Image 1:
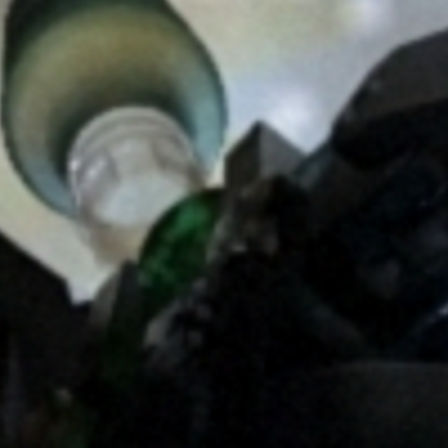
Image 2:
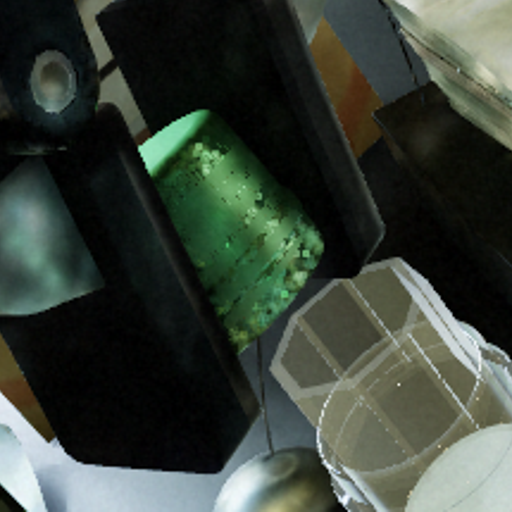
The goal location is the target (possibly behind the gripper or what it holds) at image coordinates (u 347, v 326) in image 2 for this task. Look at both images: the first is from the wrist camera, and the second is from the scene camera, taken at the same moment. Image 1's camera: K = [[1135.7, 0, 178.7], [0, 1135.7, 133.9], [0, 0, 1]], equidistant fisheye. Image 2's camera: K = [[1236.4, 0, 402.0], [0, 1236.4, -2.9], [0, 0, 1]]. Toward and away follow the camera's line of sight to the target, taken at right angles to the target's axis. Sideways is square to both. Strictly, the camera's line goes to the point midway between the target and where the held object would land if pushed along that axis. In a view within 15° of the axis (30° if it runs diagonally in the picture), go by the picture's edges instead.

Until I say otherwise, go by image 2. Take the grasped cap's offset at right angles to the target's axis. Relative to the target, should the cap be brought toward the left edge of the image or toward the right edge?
It should be brought toward the right edge.
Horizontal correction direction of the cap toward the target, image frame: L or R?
R
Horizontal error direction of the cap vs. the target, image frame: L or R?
L
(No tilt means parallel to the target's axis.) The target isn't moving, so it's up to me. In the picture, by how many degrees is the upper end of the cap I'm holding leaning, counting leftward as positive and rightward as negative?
3°
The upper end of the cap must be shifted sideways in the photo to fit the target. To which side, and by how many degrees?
Right, 3°
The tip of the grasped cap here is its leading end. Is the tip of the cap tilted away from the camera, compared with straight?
No
